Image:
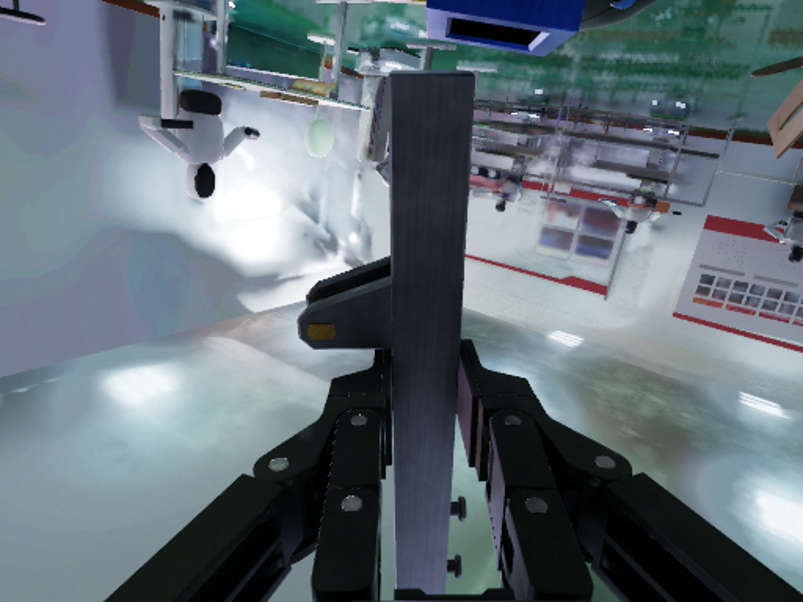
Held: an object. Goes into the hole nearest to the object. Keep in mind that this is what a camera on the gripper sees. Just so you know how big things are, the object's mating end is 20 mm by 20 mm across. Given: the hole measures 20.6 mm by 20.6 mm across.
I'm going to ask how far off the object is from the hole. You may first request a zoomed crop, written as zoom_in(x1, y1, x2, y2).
zoom_in(200, 0, 650, 450)
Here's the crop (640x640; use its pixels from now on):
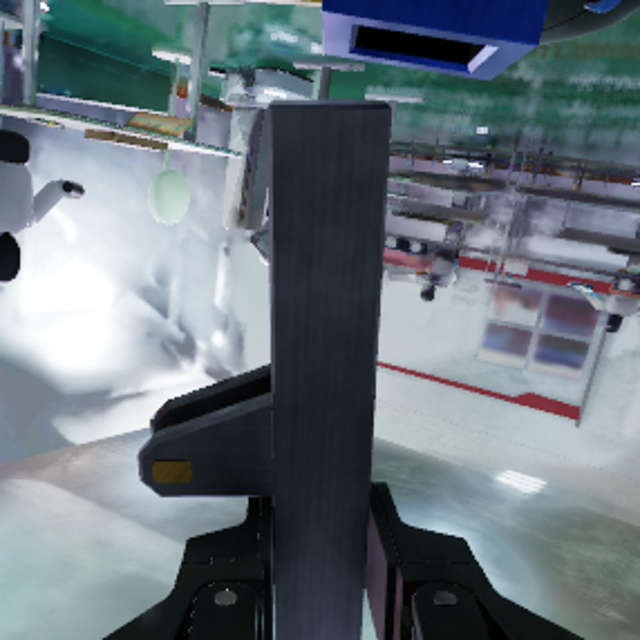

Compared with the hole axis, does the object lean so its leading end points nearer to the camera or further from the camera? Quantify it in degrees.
10 degrees nearer

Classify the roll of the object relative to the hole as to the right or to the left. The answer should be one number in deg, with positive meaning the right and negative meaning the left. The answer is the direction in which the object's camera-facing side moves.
4

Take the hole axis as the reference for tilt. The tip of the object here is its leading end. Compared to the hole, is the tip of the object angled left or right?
Left.

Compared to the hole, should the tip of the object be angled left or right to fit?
Right.

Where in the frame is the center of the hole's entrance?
(416, 50)

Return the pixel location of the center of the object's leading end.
(326, 101)

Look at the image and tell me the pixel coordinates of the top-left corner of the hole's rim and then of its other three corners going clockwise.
(355, 24), (494, 47), (467, 71), (351, 52)

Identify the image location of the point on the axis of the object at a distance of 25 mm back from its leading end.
(323, 248)

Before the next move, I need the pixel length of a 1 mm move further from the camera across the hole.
1.4

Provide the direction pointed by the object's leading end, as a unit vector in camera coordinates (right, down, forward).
[0.00, -0.89, -0.46]

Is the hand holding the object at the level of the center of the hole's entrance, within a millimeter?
No

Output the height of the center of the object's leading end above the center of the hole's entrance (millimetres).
9.9

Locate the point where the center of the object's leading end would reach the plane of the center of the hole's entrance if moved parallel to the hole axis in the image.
(336, 36)

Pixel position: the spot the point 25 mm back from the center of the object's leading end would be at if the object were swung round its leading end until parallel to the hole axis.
(302, 250)
